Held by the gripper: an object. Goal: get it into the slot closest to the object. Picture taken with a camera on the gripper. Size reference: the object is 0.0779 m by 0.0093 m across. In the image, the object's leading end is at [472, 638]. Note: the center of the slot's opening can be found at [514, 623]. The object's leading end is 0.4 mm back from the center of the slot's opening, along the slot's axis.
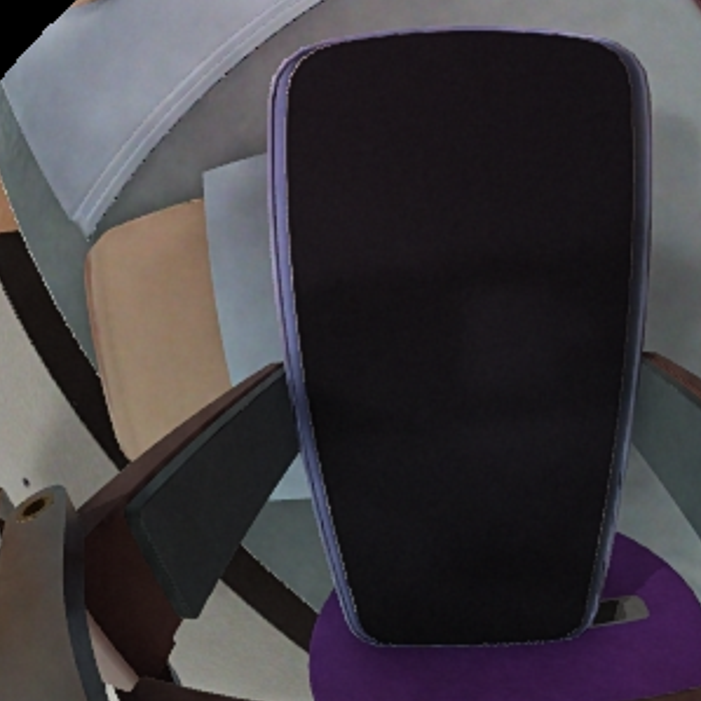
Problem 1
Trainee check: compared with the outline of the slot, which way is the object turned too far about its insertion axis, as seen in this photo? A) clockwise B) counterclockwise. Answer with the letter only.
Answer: A

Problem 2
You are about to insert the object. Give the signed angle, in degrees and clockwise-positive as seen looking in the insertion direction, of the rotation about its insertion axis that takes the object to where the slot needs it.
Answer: -3°

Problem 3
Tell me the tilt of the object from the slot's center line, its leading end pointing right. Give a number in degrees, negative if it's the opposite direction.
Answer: -1

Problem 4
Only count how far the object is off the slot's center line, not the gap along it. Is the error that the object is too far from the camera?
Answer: No

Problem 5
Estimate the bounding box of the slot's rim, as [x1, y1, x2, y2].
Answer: [397, 601, 625, 643]

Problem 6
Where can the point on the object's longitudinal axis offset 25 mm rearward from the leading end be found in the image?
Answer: [470, 584]

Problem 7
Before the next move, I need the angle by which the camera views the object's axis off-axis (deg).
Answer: 39

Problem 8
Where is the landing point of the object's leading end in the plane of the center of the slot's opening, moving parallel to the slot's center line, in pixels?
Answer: [472, 639]

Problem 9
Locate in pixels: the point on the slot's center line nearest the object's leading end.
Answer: [514, 623]

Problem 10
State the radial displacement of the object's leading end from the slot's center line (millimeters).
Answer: 15.5
